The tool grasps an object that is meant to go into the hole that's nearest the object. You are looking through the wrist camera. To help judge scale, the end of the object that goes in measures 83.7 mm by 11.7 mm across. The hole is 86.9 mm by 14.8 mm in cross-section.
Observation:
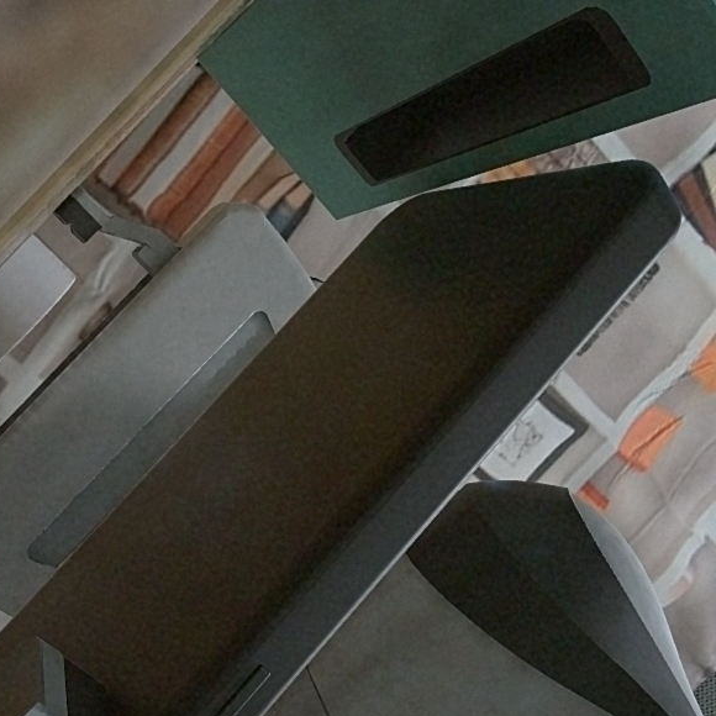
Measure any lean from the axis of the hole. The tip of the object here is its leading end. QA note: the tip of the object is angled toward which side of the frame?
Right

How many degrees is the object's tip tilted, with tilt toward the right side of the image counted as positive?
2°

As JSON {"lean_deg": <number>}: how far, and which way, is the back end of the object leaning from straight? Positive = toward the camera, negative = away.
{"lean_deg": -2}

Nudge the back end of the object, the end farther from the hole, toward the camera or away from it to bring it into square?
Toward the camera

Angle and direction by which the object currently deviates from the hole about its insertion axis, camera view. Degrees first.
4° clockwise

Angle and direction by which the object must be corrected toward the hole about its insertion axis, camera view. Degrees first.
4° counterclockwise

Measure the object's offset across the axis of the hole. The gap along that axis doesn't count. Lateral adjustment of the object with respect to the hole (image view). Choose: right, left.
Left

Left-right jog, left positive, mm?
21.7 mm

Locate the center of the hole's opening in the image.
[457, 116]

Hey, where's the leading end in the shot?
[529, 195]

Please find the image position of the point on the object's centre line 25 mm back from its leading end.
[450, 283]

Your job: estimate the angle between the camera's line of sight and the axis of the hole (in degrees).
57

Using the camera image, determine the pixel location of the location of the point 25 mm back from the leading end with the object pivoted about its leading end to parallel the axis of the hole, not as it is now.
[454, 284]

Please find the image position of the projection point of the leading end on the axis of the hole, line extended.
[443, 132]

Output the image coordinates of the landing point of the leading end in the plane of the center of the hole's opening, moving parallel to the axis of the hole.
[543, 179]
